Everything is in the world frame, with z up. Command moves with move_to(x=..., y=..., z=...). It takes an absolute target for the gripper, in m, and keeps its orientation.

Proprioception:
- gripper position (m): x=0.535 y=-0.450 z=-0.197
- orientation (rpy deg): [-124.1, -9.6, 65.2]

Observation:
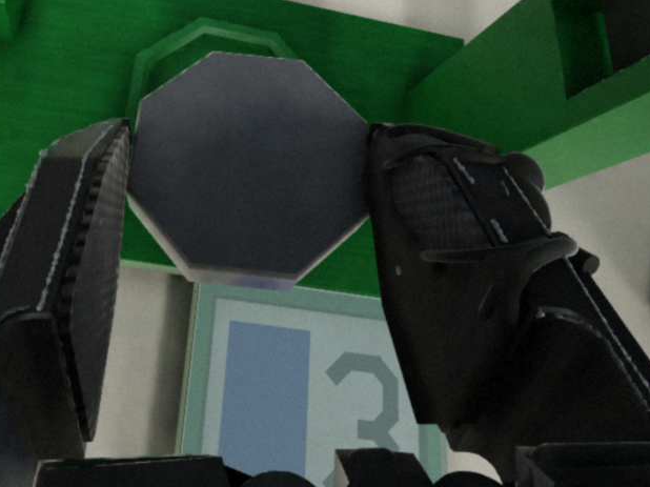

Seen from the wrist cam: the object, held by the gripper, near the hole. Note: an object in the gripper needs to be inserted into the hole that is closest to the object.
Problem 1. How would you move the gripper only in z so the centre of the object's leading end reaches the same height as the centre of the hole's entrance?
move_to(x=0.535, y=-0.450, z=-0.225)
